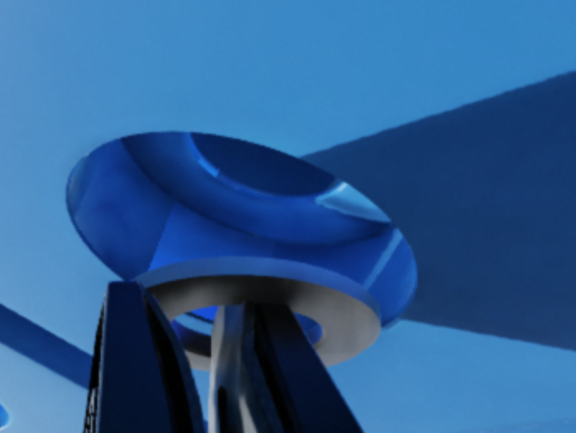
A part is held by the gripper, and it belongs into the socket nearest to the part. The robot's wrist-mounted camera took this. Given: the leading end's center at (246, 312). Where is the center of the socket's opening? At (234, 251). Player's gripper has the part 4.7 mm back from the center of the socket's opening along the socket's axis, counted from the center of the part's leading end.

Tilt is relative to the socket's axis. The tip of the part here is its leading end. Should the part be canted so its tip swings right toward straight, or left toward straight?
Right
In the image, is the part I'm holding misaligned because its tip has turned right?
No
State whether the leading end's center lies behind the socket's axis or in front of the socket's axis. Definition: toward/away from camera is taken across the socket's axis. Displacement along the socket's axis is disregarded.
Behind
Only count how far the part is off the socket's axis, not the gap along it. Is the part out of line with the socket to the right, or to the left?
right
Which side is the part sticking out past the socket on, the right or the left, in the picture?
right
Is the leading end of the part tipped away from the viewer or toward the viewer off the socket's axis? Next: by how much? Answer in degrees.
Toward, 4°
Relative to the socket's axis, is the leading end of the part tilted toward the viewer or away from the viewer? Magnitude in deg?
Toward, 4°
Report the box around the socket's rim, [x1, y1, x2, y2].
[67, 133, 413, 339]
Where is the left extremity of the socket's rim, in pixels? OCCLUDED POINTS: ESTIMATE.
(64, 198)
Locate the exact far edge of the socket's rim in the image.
(213, 325)
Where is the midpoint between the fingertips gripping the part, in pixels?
(187, 320)
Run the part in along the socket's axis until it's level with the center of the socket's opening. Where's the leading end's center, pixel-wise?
(256, 277)
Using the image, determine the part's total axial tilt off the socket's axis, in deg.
14°
